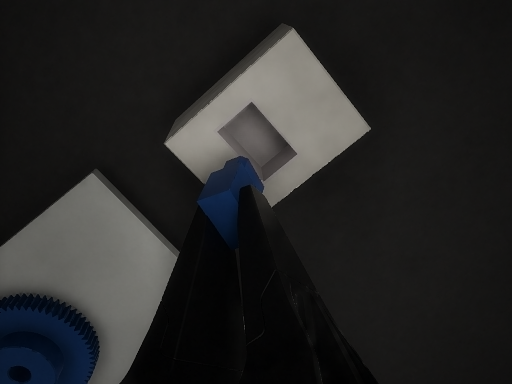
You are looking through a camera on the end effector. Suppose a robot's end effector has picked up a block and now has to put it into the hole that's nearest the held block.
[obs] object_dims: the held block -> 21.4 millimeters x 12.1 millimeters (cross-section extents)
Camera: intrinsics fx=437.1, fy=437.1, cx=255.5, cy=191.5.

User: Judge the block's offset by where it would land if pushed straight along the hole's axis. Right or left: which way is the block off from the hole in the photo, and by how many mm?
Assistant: Left, 5 mm
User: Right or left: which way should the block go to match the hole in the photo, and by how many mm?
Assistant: Right, 5 mm
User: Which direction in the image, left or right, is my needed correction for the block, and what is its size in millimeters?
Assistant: Right, 5 mm
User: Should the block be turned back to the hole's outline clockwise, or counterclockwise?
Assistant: counterclockwise
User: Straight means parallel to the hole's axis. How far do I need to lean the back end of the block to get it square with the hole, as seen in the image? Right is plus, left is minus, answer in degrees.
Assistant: 14°
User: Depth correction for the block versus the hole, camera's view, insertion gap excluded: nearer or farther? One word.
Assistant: nearer
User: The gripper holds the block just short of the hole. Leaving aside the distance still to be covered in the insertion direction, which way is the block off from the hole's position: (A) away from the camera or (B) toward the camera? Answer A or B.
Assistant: A
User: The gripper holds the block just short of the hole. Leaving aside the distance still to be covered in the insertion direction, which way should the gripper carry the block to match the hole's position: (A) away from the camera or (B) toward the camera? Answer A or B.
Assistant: B
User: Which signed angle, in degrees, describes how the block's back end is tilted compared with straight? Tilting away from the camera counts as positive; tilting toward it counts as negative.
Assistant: +10°
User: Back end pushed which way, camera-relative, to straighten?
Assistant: Toward the camera.
